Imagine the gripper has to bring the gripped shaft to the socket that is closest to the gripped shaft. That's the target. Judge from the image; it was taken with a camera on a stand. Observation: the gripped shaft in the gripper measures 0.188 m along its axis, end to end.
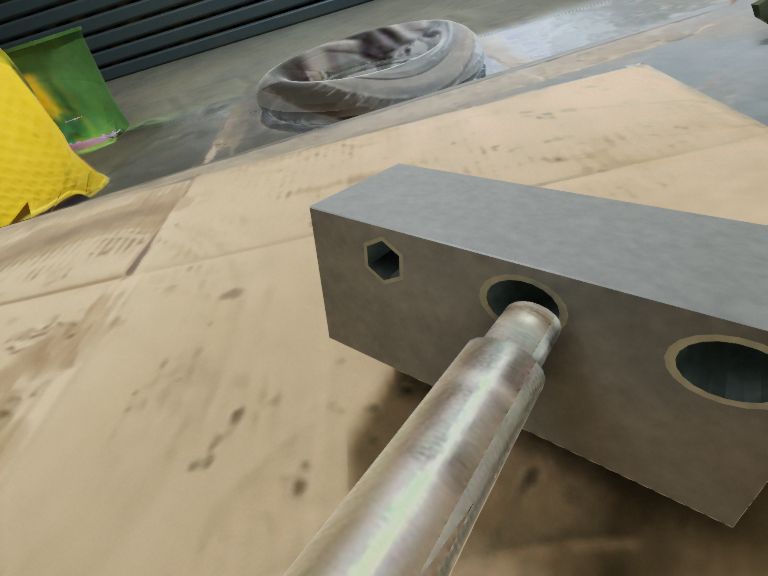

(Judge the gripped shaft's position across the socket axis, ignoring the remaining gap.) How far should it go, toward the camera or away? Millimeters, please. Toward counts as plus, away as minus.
-2.4 mm

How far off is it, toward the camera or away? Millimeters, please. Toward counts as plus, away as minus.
+2.4 mm

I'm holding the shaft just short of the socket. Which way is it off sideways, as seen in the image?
Right.

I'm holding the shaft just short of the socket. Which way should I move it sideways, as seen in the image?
Left.

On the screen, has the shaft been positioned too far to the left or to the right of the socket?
It has been positioned too far to the right.
